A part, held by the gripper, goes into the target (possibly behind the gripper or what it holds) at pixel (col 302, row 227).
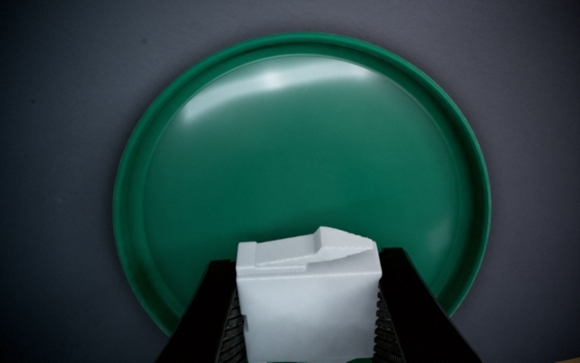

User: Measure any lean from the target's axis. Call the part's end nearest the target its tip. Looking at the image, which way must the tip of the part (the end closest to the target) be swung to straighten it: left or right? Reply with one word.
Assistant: left
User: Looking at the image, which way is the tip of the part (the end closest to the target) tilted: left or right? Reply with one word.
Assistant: right
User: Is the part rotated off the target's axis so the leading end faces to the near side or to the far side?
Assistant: Near side
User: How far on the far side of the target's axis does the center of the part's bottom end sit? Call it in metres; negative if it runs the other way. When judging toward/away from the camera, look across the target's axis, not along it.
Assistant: 0.0043
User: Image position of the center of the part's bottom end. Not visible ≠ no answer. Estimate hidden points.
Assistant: [309, 286]
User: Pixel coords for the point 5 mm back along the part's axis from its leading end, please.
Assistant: [310, 304]
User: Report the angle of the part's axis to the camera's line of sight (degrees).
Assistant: 42
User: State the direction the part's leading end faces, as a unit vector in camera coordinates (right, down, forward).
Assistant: [-0.01, -0.53, 0.85]
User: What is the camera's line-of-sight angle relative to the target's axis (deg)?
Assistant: 23
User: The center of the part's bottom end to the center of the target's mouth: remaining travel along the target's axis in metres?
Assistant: 0.0205 m
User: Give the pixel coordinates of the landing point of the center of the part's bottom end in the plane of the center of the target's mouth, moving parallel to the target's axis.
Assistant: [305, 244]
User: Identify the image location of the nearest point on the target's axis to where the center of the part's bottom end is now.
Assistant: [306, 267]
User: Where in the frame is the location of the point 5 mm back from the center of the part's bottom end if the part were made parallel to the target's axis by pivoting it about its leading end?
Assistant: [310, 299]
